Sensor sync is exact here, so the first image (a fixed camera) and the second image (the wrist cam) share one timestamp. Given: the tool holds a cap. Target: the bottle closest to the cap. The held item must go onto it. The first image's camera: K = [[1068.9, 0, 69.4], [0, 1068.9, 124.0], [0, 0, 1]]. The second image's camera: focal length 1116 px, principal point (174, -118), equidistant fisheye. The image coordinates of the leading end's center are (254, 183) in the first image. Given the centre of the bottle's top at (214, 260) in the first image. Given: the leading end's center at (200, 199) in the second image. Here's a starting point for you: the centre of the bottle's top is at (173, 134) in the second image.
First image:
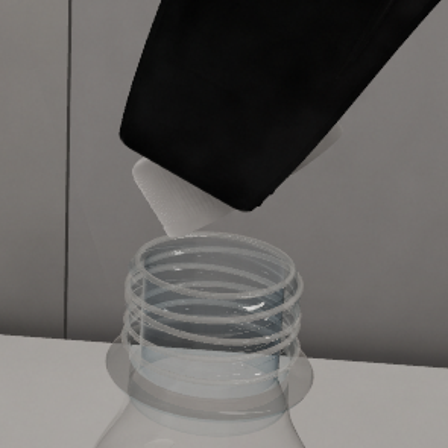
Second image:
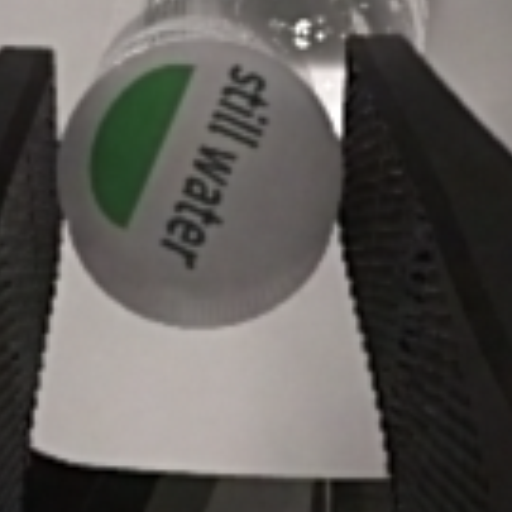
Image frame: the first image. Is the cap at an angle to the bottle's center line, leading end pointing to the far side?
no

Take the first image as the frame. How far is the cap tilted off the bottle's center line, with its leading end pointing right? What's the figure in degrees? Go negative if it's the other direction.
35.6

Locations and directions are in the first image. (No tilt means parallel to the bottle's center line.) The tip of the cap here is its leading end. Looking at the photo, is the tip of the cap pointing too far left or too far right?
It's pointing too far right.

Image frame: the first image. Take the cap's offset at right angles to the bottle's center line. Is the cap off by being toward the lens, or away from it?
Away from the lens, 6 mm.

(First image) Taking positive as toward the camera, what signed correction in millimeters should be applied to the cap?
+6 mm

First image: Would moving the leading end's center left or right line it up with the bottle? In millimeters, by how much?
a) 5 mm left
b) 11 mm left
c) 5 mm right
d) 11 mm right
a

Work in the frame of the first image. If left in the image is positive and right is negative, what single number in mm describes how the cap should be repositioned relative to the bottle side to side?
+5 mm
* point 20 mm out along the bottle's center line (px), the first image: (221, 135)
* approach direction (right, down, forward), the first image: [-0.02, 0.96, 0.28]
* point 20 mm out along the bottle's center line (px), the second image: (131, 170)
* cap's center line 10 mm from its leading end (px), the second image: (199, 167)
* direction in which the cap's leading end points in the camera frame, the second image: [0.04, 0.60, 0.80]
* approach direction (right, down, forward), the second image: [0.23, 0.03, 0.97]
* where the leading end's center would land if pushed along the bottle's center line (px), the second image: (218, 178)
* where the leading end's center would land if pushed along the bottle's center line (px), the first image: (250, 249)

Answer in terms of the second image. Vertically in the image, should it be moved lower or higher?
Higher
